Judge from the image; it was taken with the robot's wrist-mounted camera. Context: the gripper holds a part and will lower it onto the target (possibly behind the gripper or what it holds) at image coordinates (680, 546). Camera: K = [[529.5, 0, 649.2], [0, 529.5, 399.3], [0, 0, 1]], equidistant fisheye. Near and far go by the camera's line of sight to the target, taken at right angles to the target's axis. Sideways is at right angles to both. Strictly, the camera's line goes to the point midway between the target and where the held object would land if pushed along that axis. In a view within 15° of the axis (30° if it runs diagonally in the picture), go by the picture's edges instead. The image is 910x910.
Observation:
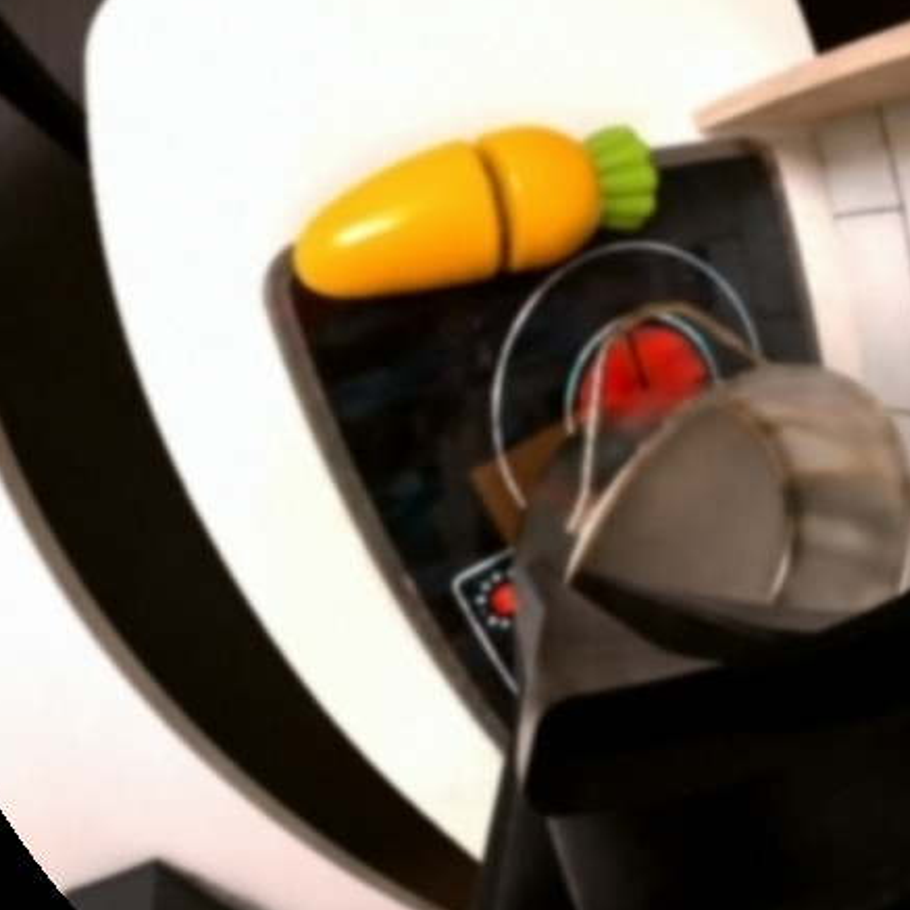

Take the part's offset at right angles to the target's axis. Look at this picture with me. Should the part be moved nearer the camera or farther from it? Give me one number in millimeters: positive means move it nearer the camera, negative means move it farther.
-19.6 mm

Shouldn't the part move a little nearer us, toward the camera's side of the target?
No

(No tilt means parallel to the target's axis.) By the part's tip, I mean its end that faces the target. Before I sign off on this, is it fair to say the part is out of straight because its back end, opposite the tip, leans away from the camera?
No
